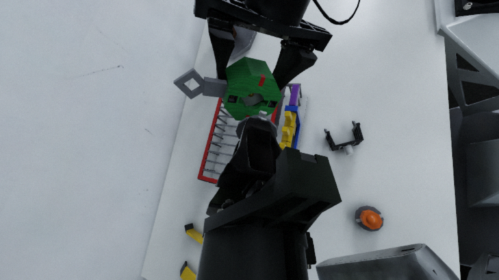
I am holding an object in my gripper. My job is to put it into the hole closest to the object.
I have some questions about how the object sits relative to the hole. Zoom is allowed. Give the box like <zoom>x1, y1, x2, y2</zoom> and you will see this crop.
<zoom>210, 60, 310, 160</zoom>
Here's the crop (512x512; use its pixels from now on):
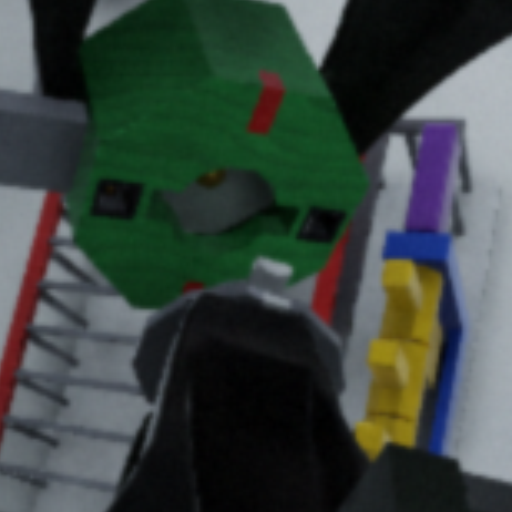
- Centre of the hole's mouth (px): (223, 212)
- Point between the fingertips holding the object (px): (223, 378)
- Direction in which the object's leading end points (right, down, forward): [0.10, -0.74, 0.66]
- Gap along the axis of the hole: 38.2 mm
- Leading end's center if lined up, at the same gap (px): (264, 331)
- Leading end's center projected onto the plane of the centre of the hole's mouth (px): (204, 200)
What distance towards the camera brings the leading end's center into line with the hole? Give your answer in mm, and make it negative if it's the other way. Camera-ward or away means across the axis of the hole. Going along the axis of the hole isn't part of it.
-5.3
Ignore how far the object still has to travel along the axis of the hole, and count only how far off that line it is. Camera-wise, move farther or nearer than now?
Farther
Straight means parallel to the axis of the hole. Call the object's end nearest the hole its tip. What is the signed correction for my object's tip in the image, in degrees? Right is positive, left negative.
-16°
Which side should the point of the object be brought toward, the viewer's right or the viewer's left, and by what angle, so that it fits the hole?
The viewer's left, 16°
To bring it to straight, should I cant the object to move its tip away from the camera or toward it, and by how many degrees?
Tip toward the camera, 9°
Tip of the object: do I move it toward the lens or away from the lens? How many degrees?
Toward the lens, 9°
